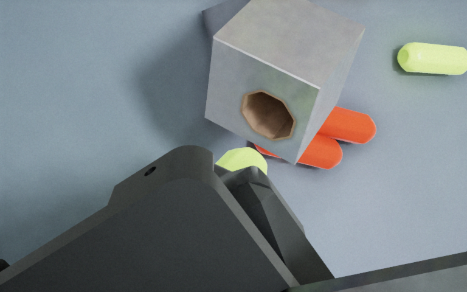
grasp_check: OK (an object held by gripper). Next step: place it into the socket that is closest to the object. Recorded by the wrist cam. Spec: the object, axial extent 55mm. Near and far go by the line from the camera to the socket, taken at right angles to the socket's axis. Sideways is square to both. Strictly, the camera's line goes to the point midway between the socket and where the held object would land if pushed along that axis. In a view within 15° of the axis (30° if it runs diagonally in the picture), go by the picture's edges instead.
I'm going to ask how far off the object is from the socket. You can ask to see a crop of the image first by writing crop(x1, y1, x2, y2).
crop(190, 70, 330, 210)
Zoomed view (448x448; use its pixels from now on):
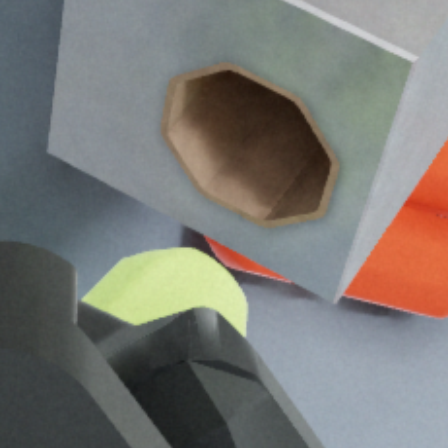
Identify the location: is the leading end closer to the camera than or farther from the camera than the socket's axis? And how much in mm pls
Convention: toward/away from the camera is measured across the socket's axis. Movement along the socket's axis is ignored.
7.8 mm farther
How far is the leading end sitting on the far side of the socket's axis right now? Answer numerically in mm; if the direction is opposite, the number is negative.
+7.8
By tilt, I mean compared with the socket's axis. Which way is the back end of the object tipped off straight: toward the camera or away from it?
The back end is tipped away from the camera.
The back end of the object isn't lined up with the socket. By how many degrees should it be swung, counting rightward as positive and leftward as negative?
+5.8°
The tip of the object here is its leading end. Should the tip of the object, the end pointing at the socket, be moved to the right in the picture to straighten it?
No
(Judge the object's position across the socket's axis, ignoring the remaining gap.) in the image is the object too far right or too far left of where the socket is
too far right
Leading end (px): (211, 281)
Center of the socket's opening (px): (247, 147)
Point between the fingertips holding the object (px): (79, 398)
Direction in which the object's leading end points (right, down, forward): [0.65, -0.65, 0.40]
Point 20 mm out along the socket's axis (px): (163, 252)
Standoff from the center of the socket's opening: 13.1 mm
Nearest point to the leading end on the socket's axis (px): (193, 215)
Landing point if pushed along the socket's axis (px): (263, 213)
